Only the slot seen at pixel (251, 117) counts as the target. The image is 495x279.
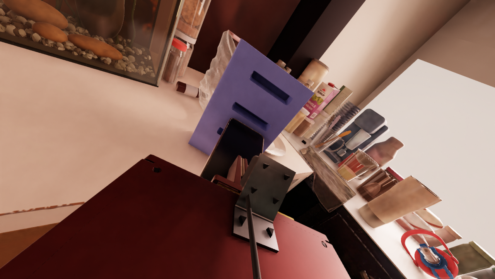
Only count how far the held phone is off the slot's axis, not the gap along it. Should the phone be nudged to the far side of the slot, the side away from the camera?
No

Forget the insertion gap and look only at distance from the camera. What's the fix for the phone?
Move it toward the camera.

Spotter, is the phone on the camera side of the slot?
No

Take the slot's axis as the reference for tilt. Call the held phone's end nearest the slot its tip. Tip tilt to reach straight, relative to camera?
6° away from the camera.
